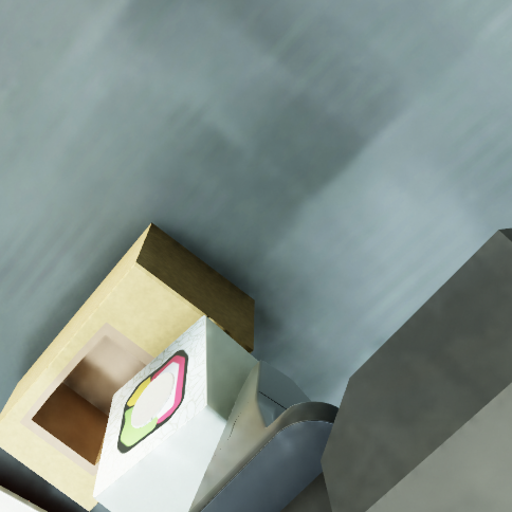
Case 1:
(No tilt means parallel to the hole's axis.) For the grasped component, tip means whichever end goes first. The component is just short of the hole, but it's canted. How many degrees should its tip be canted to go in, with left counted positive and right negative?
-5°
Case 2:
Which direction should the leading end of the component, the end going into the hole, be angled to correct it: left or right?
right
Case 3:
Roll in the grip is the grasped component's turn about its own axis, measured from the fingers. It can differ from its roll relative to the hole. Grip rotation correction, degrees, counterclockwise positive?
+8°
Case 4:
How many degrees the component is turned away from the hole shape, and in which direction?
6° clockwise
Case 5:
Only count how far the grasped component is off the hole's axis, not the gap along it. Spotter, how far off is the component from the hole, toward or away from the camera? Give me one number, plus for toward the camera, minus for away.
+20 mm
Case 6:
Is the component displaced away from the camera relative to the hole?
No
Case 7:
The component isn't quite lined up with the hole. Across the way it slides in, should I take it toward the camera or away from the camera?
away
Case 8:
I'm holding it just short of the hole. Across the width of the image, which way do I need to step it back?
To the left.
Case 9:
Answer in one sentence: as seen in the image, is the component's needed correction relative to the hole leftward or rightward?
Its needed correction is leftward.
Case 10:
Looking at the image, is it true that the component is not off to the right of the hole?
No
